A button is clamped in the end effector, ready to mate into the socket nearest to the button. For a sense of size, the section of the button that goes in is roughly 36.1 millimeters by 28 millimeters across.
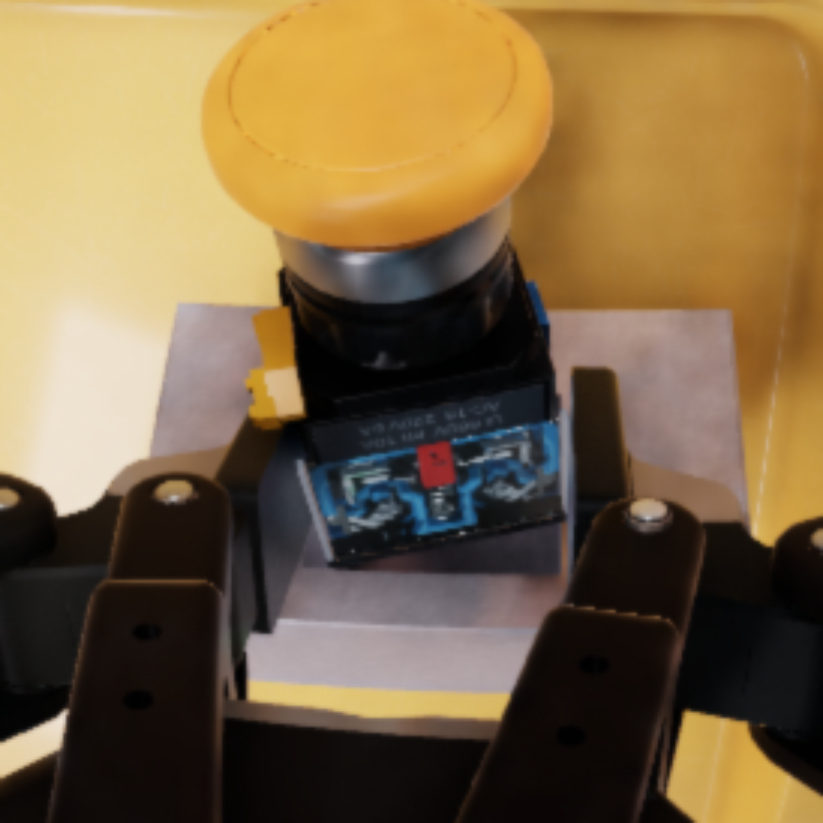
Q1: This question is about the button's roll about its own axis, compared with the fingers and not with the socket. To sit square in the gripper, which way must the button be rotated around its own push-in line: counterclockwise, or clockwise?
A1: It must be rotated clockwise, by 15 degrees.
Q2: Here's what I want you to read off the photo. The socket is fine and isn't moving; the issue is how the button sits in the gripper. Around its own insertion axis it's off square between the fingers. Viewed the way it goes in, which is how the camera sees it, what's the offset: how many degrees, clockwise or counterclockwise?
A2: 15 degrees counterclockwise
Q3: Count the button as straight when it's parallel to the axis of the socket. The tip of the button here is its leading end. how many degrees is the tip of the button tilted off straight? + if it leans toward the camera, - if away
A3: +11°
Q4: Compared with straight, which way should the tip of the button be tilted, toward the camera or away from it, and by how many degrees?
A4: Away from the camera, 11°
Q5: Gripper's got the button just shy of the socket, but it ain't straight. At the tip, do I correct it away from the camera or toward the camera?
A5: Away
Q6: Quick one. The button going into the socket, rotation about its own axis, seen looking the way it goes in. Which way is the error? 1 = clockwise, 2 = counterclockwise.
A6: 2
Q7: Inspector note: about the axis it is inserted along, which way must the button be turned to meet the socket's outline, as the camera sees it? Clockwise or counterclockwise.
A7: clockwise
